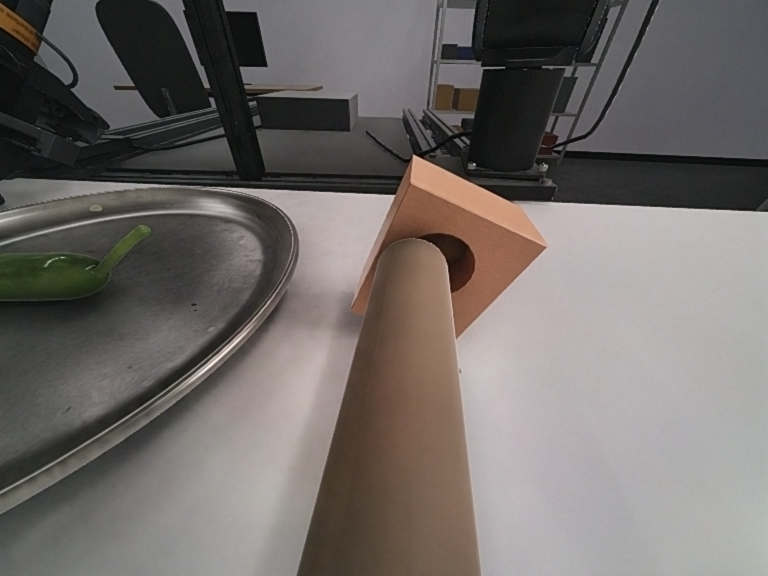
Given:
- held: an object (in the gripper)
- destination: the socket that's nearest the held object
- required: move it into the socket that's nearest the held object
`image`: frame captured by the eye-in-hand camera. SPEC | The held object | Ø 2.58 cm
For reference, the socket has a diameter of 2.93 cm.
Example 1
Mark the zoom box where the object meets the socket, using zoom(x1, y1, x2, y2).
zoom(190, 176, 590, 576)
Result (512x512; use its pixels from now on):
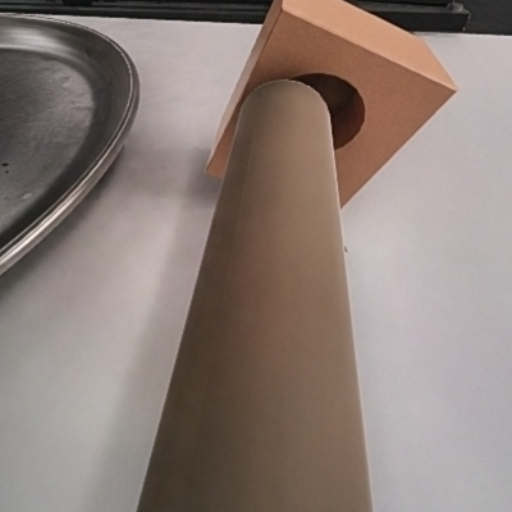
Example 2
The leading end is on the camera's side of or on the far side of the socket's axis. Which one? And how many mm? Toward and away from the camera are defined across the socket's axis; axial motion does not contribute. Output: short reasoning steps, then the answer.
Leading end at (284, 115), socket at (313, 117)
Gap along the axis ≈ 0.5 mm
Pushed straight in, it lands at (284, 114)
Its miss has a component of 3.8 px towards the camera
Scale that way ≈ 2.75 px/mm
Offset = 3.8 / 2.75 = 1.4 mm
Final answer: Camera's side, 1.4 mm
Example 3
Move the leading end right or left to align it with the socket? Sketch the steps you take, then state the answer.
Leading end at (284, 115), socket at (313, 117)
Gap along the axis ≈ 0.5 mm
Pushed straight in, it lands at (284, 114)
Its miss has a component of 29.2 px left
Scale that way ≈ 3.38 px/mm
Offset = 29.2 / 3.38 = 8.6 mm
Final answer: Right
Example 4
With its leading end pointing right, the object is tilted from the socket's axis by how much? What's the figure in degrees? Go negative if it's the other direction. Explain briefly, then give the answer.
Leading end at (284, 115)
50 mm back along its center line: (272, 269)
If it were straight, that would be at (275, 271)
The difference has a component of 2.6 px left
At about 5.48 px/mm, that's 2.6 / 5.48 = 0.5 mm
Its back end leans asin(0.5 / 50) = 1° that way, so its leading end points right
Final answer: 1
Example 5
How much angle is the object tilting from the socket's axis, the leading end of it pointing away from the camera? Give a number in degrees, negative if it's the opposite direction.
1
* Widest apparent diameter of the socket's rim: 101 px
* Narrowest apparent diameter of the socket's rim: 81 px
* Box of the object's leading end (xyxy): [242, 77, 327, 147]
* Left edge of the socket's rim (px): (264, 118)
